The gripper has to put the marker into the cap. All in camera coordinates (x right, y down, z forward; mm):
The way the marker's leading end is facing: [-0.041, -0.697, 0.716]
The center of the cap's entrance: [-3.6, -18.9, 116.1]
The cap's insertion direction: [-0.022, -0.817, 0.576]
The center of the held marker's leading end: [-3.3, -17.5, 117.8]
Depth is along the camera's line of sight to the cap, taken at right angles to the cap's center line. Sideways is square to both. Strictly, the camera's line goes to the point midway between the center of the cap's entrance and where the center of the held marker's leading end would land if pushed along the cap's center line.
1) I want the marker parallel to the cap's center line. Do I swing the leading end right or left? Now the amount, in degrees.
1 degree right
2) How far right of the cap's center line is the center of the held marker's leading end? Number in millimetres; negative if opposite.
0.4
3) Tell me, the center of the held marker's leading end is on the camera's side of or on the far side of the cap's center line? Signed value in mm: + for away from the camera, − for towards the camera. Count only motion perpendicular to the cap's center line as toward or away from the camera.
2.2
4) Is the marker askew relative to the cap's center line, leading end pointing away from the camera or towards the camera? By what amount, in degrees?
11 degrees away
